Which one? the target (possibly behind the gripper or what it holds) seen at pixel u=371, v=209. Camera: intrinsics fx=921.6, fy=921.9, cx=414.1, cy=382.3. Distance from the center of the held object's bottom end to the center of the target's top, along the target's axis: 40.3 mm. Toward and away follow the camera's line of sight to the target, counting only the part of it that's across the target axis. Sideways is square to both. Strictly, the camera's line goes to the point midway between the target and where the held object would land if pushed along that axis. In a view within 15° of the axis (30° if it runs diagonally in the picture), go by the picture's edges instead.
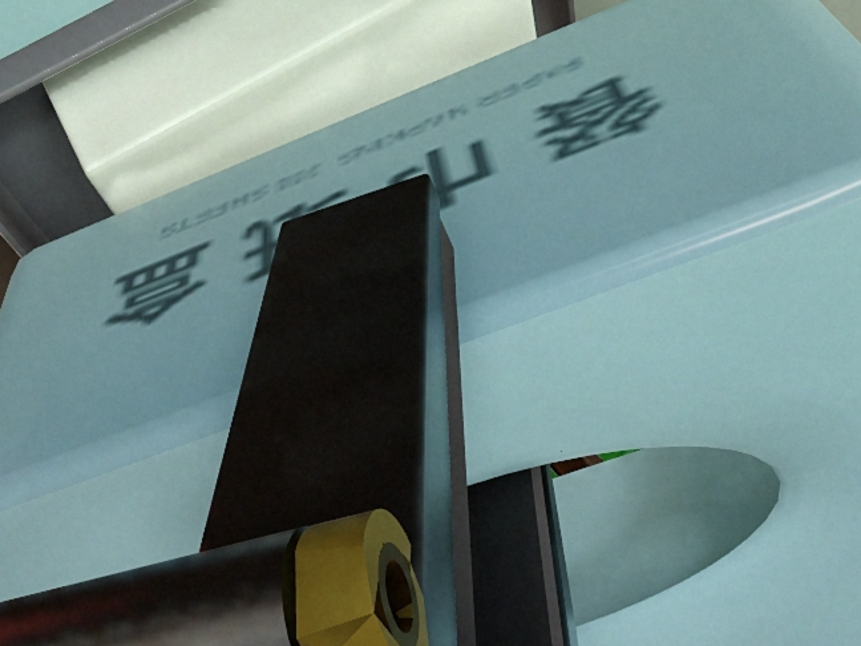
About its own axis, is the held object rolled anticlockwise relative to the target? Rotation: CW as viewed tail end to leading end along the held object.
yes
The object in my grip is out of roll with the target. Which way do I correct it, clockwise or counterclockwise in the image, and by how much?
Clockwise, by 4°.
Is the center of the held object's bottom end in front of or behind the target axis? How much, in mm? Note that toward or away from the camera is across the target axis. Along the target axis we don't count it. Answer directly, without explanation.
behind, 7.0 mm
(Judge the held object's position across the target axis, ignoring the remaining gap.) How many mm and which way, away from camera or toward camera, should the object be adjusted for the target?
7.0 mm toward the camera.
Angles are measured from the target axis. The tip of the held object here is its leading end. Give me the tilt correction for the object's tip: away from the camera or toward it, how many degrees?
Toward the camera, 19°
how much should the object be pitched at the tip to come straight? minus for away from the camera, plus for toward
+19°
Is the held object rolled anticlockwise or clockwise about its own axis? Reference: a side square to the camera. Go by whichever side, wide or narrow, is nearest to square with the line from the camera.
anticlockwise
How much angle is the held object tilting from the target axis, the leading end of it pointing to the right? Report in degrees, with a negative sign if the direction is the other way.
15
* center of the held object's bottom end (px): (458, 334)
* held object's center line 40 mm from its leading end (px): (484, 461)
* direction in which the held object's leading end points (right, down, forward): [-0.08, -0.64, 0.76]
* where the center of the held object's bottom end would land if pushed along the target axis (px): (379, 229)
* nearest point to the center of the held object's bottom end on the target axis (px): (452, 314)
